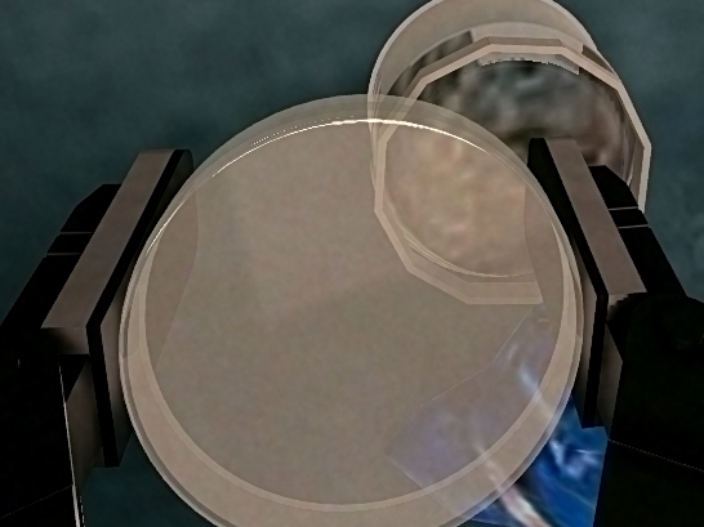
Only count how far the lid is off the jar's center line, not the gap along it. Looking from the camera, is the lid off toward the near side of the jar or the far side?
Near side
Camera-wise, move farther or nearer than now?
Farther
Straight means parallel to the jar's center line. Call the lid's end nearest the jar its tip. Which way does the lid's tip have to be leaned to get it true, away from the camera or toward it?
Toward
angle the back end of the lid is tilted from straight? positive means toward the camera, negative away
+6°
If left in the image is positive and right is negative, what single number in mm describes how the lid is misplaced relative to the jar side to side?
+26.7 mm
